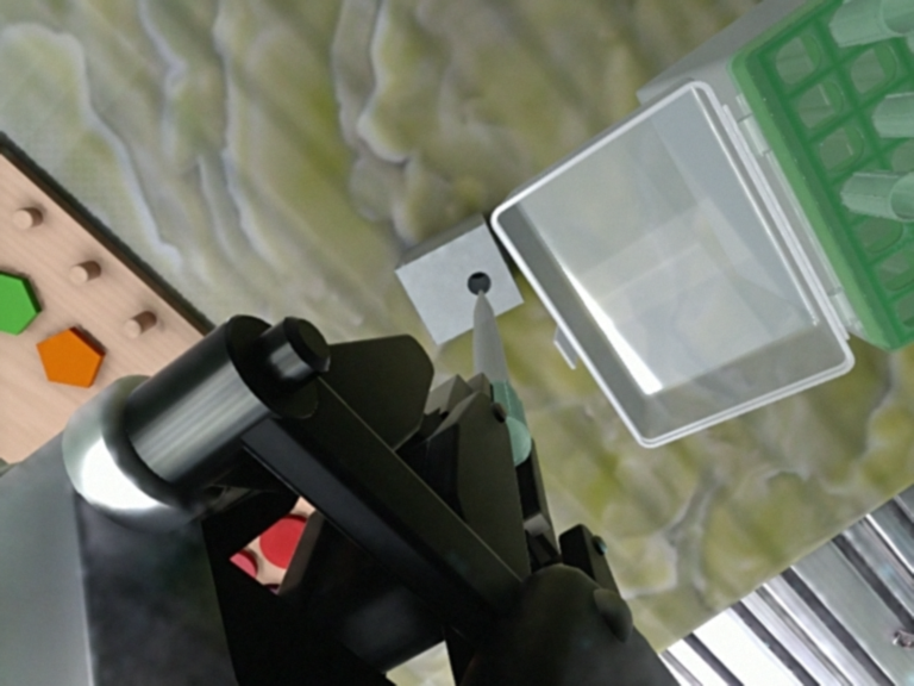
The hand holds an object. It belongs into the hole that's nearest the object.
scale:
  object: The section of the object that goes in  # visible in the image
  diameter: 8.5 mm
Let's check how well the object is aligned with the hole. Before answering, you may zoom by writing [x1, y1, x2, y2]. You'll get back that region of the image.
[420, 230, 540, 350]
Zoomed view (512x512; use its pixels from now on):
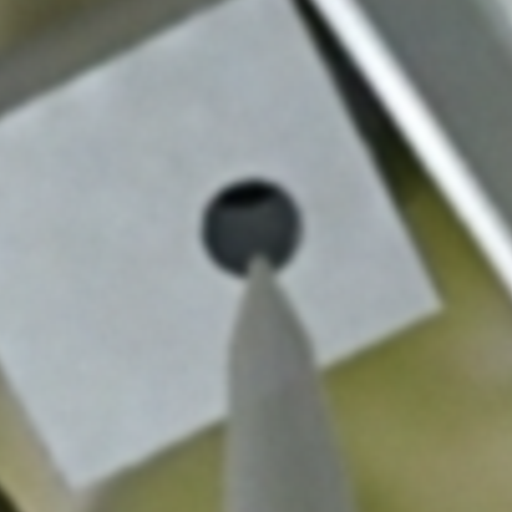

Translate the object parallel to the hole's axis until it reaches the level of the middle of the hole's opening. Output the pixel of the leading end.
(257, 252)

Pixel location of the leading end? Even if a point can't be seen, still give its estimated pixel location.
(259, 264)

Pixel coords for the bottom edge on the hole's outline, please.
(251, 280)

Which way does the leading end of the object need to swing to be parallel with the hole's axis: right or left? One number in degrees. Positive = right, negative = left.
-1

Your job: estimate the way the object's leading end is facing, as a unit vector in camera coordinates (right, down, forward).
[0.01, -0.32, 0.95]

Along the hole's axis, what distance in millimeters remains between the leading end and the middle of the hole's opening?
Hard to tell from nearly end-on: probably 0 to 11 mm. A look from the side would settle it.

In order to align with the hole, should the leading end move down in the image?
no
